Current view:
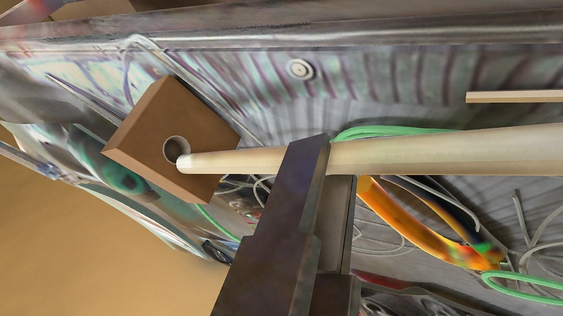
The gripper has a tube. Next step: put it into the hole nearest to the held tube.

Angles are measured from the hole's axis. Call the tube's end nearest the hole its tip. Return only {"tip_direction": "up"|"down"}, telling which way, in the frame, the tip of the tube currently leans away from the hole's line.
{"tip_direction": "up"}
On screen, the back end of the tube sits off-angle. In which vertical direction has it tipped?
Down
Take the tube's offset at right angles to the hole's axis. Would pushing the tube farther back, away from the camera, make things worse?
Yes
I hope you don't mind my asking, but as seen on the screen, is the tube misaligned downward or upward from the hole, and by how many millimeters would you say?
Downward, 11 mm
